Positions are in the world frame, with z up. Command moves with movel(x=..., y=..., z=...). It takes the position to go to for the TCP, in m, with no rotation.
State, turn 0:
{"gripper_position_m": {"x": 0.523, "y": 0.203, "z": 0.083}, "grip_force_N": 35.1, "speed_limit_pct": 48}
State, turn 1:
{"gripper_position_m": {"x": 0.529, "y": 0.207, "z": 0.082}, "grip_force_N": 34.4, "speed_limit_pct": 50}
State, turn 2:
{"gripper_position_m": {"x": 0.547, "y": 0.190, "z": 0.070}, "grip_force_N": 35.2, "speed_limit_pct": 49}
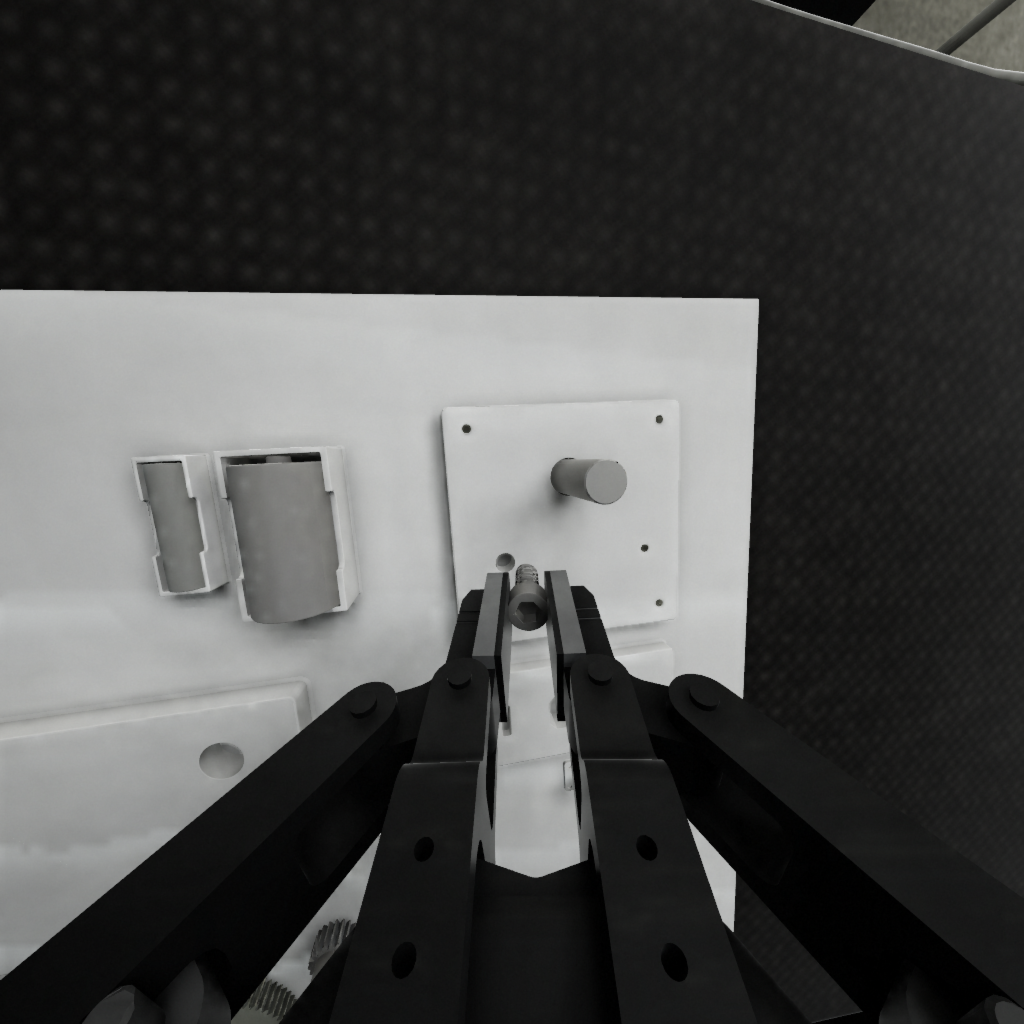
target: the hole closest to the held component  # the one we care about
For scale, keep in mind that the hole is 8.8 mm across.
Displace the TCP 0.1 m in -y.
movel(x=0.547, y=0.090, z=0.070)
